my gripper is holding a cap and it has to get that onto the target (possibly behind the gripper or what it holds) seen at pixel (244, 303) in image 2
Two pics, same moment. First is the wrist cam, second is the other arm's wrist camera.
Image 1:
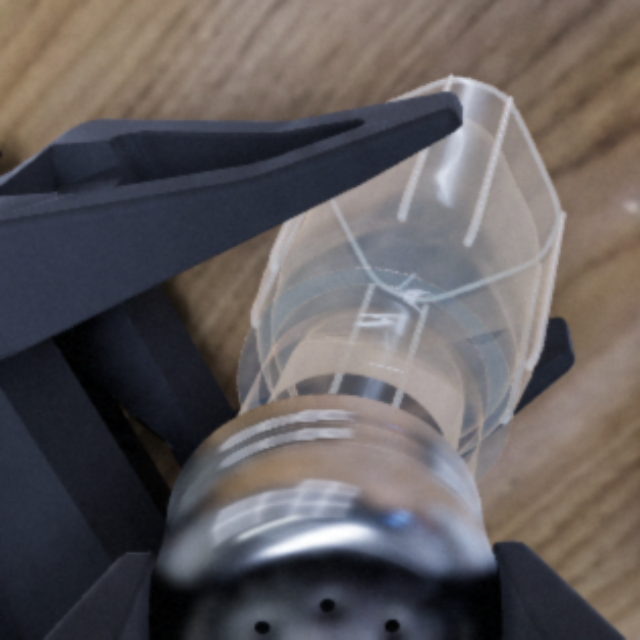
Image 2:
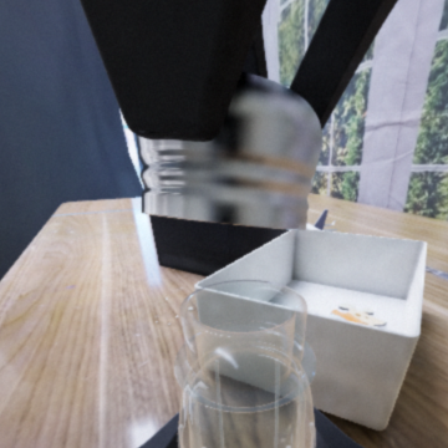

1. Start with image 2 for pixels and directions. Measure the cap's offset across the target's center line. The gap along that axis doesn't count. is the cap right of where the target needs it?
no
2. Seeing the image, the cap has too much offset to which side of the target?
The left
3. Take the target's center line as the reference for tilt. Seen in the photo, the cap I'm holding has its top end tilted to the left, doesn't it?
No
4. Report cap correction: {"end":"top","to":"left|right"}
{"end":"top","to":"left"}
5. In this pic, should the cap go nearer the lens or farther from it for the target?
Nearer
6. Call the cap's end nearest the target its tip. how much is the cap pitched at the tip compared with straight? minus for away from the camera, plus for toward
+11°
